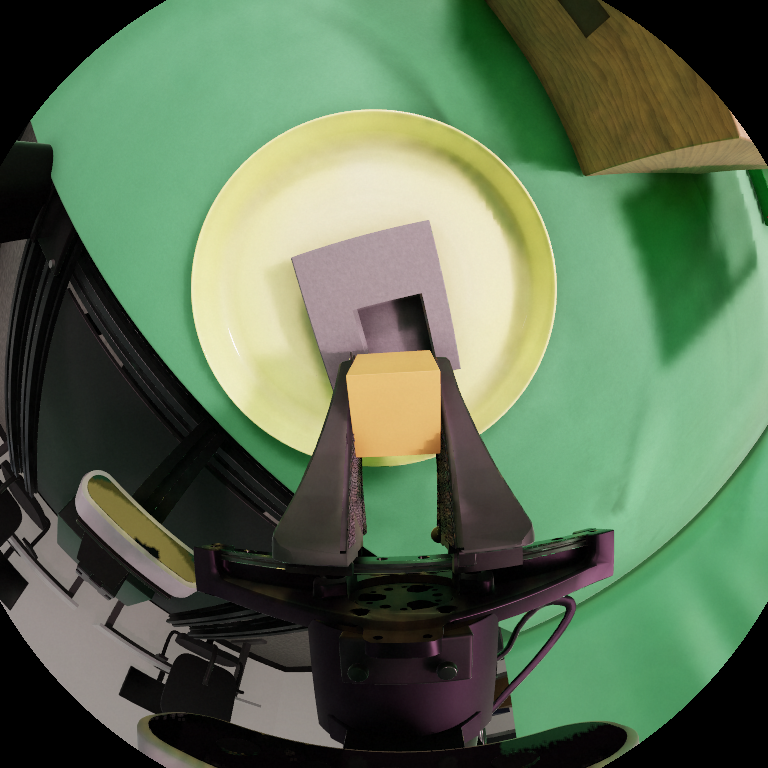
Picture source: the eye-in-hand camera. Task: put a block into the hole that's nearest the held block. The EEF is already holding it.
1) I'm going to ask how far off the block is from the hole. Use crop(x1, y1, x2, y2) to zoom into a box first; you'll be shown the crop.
crop(240, 260, 490, 510)
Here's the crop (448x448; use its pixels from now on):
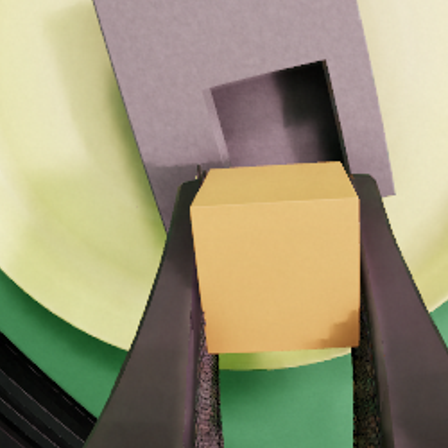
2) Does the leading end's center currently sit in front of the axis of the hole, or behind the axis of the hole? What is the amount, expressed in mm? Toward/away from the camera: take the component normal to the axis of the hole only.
behind, 18.7 mm
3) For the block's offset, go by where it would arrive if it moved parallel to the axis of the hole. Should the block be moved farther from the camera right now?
No
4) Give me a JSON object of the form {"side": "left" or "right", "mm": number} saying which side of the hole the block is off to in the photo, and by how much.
{"side": "left", "mm": 1.3}
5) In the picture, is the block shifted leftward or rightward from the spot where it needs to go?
It's shifted leftward.
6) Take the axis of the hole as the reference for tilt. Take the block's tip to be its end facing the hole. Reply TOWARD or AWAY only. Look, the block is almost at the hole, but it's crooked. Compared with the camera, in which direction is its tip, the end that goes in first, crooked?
AWAY
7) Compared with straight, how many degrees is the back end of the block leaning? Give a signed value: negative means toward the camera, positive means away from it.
-4°
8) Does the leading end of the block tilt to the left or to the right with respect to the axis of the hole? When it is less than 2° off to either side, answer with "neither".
neither
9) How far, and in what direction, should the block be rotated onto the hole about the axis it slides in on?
10 degrees counterclockwise
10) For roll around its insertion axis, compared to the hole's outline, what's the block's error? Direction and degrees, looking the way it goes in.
Clockwise 10°
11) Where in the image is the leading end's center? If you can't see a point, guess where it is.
(279, 228)
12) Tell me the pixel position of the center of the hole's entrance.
(278, 135)
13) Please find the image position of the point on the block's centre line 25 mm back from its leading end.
(278, 271)
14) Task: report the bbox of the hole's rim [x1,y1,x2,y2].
[201, 59, 352, 206]
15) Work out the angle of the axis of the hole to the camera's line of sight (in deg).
14°
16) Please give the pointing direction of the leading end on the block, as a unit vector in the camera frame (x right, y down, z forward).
[0.04, -0.32, 0.95]
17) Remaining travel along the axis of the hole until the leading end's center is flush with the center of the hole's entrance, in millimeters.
Unclear when looking along the axis: roughly 10 to 25 mm. A look from the side would settle it.
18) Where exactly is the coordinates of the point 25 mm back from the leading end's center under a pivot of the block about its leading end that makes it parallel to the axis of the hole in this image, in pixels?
(281, 279)
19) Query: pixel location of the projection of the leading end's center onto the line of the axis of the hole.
(280, 150)
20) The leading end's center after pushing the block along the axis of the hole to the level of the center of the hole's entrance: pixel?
(278, 206)
